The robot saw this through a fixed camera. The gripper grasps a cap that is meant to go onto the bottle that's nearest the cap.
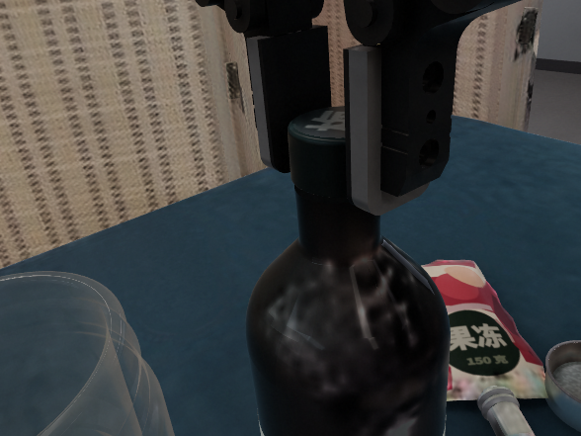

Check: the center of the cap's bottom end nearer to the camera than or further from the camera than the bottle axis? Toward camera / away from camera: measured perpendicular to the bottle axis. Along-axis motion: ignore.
Nearer

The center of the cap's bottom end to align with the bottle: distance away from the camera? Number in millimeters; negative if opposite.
+4.7
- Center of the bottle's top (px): [336, 183]
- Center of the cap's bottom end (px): [346, 173]
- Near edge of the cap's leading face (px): [347, 198]
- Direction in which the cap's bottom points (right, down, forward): [0.09, 0.90, 0.42]
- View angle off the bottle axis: 64°
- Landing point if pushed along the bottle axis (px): [346, 190]
